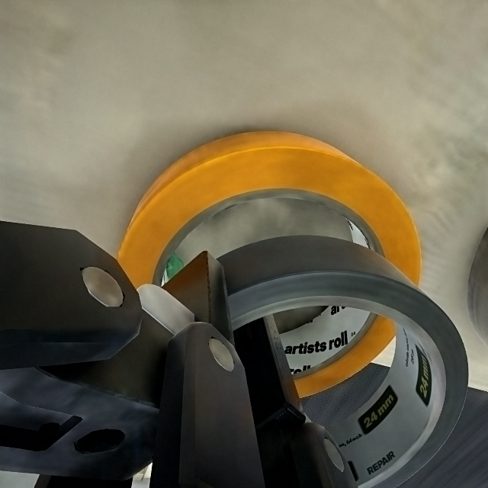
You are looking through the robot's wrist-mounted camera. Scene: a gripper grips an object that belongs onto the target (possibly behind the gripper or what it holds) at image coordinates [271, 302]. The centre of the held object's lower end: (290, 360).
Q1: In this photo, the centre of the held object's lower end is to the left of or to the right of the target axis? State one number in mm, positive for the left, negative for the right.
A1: -1.1

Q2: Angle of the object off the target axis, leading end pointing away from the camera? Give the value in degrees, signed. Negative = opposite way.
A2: 5

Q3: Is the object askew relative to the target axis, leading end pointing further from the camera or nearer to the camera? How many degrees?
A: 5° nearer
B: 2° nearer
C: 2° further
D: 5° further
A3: D

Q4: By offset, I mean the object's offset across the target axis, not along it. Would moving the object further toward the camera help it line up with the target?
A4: Yes

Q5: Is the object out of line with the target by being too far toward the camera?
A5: No

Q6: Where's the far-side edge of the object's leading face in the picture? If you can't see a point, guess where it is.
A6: (313, 447)

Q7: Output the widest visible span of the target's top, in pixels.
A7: 313 px

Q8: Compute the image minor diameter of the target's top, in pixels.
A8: 253 px

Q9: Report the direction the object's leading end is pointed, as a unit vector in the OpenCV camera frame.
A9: [-0.08, -0.38, 0.92]

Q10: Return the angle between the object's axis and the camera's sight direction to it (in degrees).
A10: 43°

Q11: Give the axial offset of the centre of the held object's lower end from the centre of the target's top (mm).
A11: 9.3 mm

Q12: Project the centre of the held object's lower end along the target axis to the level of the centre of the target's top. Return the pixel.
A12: (285, 340)

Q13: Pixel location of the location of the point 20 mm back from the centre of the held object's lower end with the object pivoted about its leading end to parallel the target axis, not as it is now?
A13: (304, 411)
